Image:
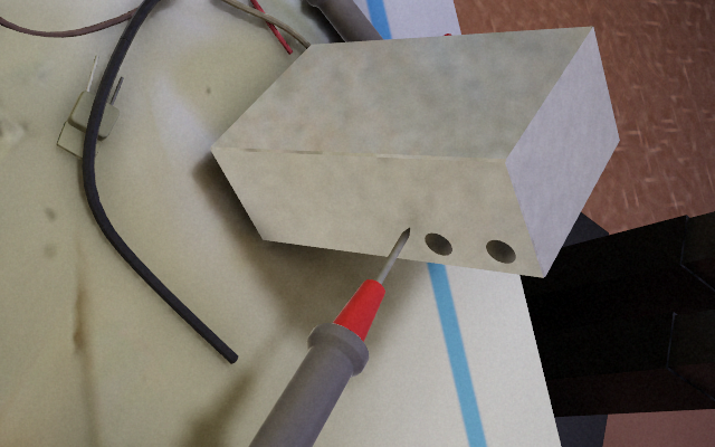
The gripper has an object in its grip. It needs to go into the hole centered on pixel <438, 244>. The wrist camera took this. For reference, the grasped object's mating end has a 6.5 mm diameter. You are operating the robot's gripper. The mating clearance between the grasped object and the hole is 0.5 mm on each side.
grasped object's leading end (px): x=410, y=226
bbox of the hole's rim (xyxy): [424, 233, 452, 255]
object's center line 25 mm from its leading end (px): x=368, y=296
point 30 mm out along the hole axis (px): x=378, y=335
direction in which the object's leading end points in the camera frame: [0.42, -0.63, 0.66]
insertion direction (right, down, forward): [0.51, -0.66, 0.55]
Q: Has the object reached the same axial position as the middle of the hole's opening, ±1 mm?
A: yes
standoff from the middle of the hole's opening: 0.1 mm
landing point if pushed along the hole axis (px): x=410, y=226
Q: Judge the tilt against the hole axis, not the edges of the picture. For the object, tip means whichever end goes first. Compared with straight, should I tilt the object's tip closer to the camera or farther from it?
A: Closer to the camera.
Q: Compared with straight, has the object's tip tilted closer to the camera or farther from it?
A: Farther from the camera.
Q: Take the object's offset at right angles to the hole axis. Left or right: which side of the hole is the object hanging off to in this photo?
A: left
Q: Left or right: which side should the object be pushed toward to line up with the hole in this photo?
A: right
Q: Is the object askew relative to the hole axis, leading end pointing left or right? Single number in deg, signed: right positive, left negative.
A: -3
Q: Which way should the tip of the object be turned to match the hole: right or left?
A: Right
